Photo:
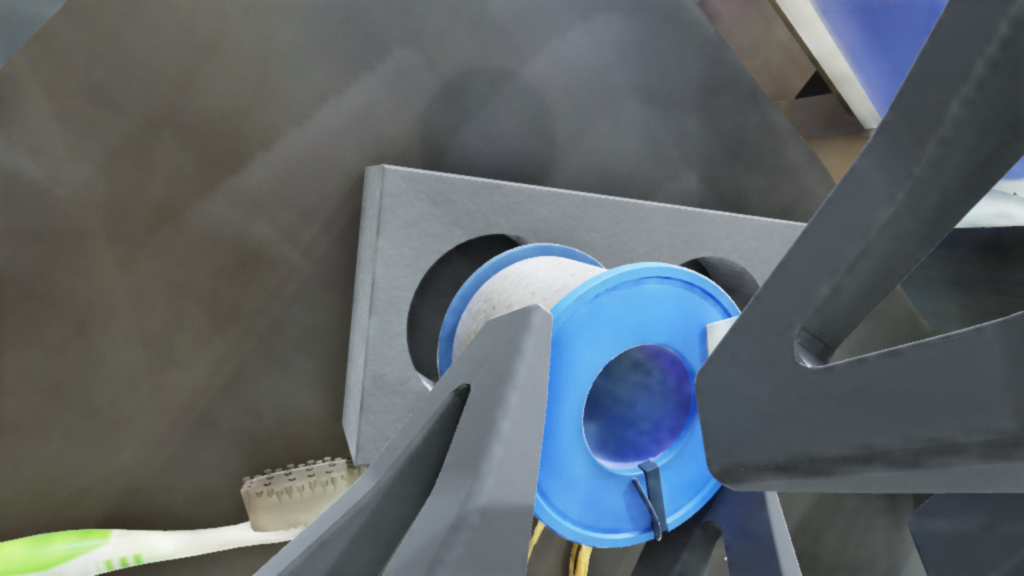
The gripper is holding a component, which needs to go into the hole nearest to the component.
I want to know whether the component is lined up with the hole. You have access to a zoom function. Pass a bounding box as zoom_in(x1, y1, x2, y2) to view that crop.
zoom_in(310, 160, 720, 570)
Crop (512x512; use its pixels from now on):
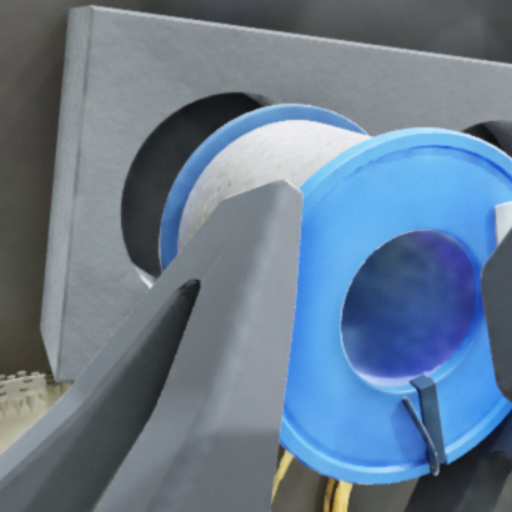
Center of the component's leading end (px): [284, 233]
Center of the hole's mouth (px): [234, 207]
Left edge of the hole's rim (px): [120, 216]
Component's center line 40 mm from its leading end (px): [410, 309]
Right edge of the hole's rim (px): [338, 198]
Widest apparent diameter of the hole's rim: 231 px
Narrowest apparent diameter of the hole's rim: 211 px
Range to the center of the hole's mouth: 17.8 cm
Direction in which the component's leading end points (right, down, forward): [-0.39, -0.17, 0.91]
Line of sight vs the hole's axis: 23 degrees
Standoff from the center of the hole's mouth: 37.3 mm
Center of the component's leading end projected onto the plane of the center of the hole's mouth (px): [219, 193]

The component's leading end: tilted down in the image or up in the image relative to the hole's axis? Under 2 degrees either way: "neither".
neither

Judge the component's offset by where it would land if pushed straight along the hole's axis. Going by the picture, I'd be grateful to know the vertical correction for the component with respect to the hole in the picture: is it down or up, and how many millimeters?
Down, 3.5 mm

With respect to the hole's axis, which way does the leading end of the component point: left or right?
Left
